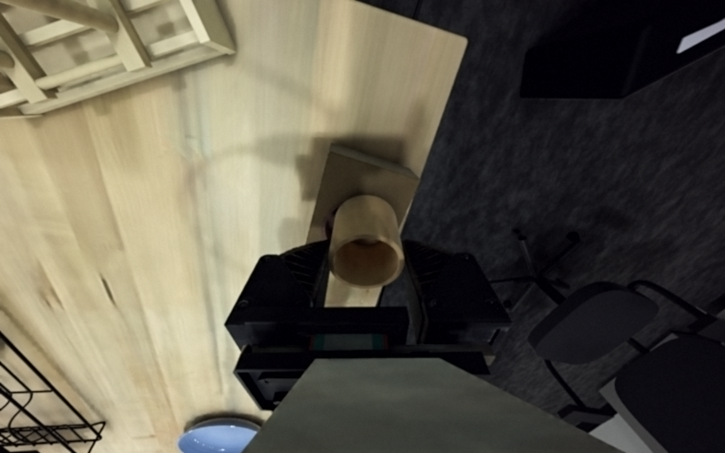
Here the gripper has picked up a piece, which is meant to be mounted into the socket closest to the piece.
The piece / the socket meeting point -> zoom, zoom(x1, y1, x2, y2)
zoom(320, 170, 450, 300)
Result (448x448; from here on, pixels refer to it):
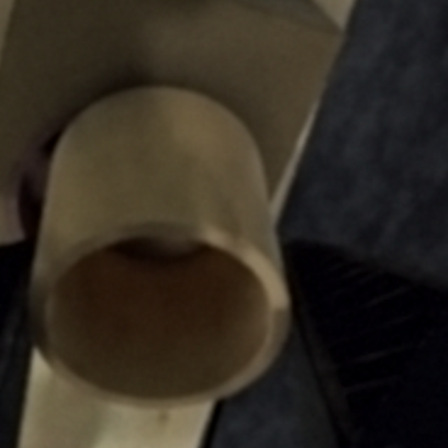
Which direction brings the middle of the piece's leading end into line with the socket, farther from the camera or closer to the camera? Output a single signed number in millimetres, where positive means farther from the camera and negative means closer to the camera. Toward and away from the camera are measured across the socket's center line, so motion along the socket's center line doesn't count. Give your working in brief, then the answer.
Leading end at (156, 178), socket at (120, 207)
Gap along the axis ≈ 4.9 mm
Pushed straight in, it lands at (154, 170)
Its miss has a component of 31.7 px closer to the camera
Scale that way ≈ 3.06 px/mm
Offset = 31.7 / 3.06 = 10.4 mm
=> 10.4
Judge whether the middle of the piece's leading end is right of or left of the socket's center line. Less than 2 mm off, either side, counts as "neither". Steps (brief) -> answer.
Leading end at (156, 178), socket at (120, 207)
Gap along the axis ≈ 4.9 mm
Pushed straight in, it lands at (154, 170)
Its miss has a component of 39.7 px right
Scale that way ≈ 3.49 px/mm
Offset = 39.7 / 3.49 = 11.4 mm
=> Right
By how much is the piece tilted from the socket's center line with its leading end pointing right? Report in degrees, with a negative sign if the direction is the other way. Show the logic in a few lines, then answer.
Leading end at (156, 178)
50 mm back along its center line: (158, 303)
If it were straight, that would be at (177, 282)
The difference has a component of 21.5 px left
At about 4.44 px/mm, that's 21.5 / 4.44 = 4.8 mm
Its back end leans asin(4.8 / 50) = 6° that way, so its leading end points right
=> 6
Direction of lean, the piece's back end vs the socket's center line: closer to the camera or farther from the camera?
Farther
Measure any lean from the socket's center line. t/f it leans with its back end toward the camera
false
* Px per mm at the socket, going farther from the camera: 3.0
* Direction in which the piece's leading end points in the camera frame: [0.00, -0.59, 0.81]
